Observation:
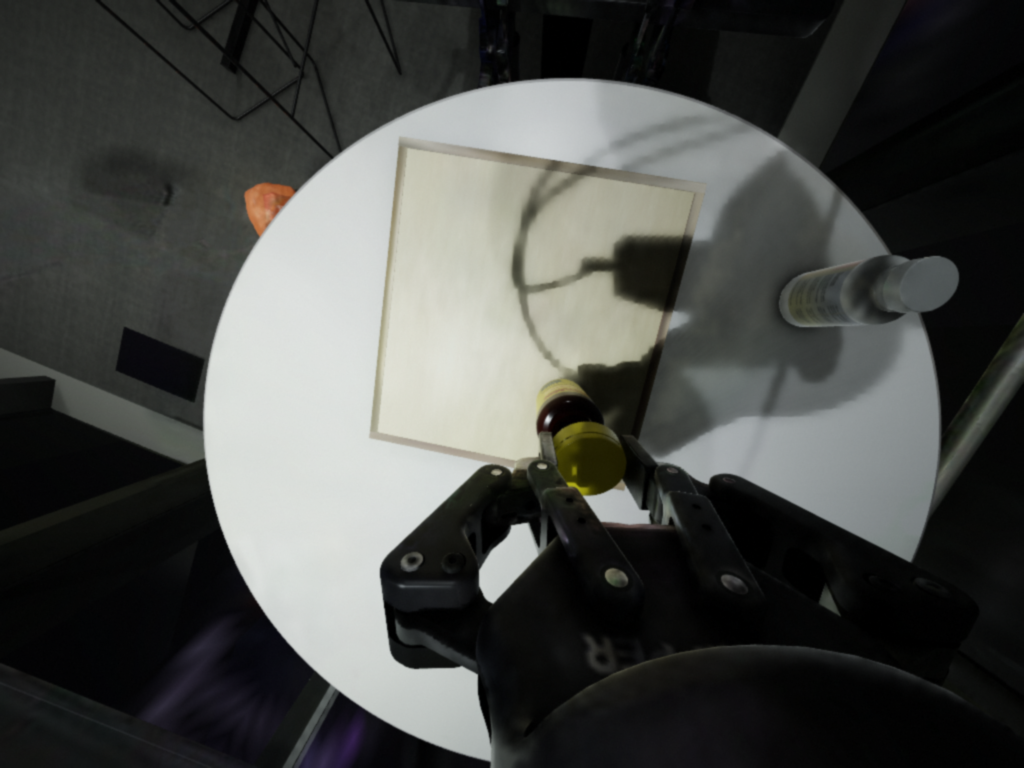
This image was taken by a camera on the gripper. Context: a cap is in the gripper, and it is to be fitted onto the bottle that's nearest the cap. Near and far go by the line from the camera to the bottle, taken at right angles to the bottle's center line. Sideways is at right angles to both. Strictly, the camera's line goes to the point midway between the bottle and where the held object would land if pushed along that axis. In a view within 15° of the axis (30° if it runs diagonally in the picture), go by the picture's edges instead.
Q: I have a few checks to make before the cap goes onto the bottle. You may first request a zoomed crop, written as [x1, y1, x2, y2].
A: [510, 370, 640, 500]
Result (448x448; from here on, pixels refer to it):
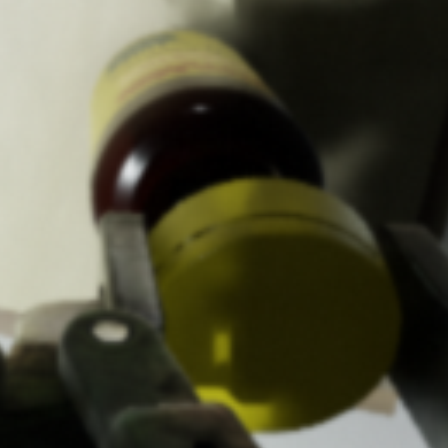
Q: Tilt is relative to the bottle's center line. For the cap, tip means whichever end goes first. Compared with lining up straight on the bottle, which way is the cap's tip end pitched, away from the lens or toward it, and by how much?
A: Toward the lens, 14°
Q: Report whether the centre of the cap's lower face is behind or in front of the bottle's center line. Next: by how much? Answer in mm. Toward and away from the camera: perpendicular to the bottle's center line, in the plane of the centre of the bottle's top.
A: 2.8 mm in front
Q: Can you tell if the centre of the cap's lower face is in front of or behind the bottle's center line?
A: In front
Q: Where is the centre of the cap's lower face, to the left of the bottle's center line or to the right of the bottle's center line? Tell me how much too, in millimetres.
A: 2.7 mm right
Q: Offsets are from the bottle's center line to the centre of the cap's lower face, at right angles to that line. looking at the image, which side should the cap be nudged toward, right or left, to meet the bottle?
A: left
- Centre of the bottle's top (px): (220, 233)
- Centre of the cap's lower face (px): (255, 281)
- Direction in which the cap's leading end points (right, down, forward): [0.05, -0.41, 0.91]
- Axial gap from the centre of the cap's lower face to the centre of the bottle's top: 33.2 mm
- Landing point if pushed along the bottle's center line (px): (228, 215)
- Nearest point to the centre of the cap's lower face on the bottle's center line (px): (246, 301)
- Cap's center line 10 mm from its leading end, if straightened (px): (265, 306)
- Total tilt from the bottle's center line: 15°
